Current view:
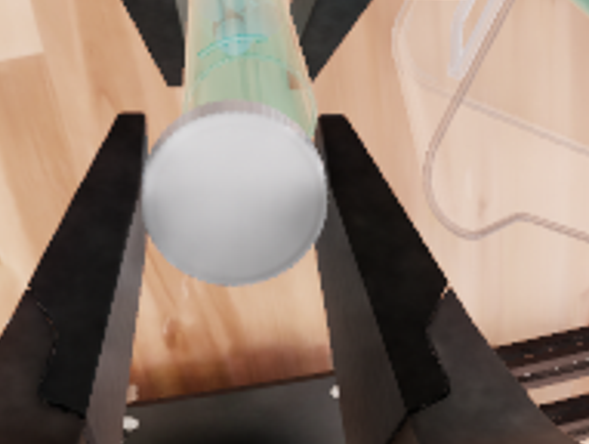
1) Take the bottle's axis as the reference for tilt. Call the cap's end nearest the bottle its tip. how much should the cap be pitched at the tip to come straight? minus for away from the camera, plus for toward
+10°

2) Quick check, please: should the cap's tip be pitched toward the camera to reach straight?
Yes

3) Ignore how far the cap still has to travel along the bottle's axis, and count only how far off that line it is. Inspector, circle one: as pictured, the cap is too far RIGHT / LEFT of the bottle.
Left
